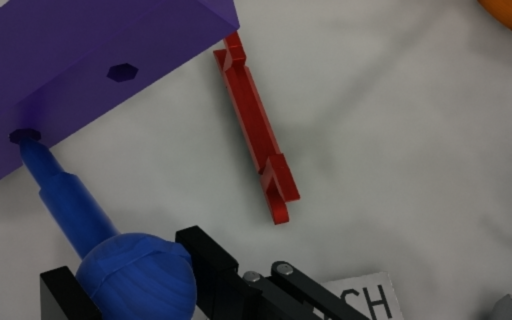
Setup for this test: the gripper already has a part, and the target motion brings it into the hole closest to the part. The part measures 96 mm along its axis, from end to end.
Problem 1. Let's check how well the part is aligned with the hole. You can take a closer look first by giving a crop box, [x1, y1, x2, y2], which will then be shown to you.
[0, 120, 120, 240]
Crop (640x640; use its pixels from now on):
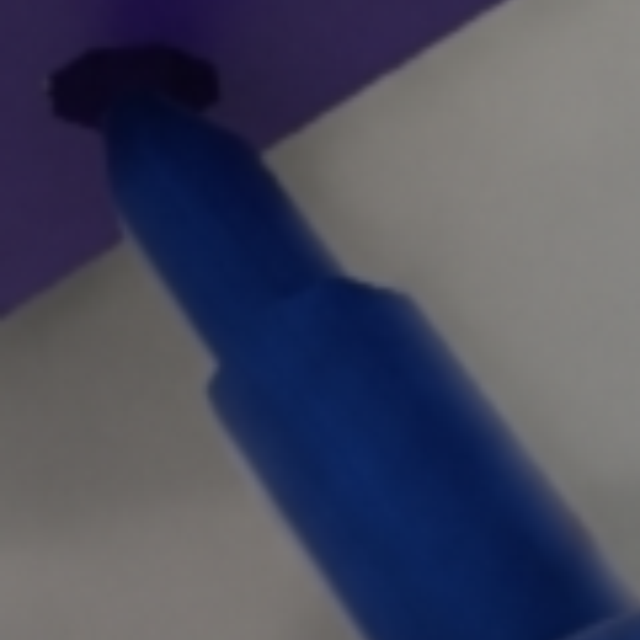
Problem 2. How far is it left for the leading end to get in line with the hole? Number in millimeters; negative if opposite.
-0.2
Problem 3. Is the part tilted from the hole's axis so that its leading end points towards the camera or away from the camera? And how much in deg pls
23° away
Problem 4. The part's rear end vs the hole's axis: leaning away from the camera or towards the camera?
towards
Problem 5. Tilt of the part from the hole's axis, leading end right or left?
left
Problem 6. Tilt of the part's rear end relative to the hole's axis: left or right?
right
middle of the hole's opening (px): (133, 89)
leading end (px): (132, 114)
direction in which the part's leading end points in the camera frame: [-0.57, -0.55, 0.61]
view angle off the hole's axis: 58°
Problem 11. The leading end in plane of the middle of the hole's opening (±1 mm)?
yes
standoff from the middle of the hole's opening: 0.9 mm
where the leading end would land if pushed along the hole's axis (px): (131, 102)
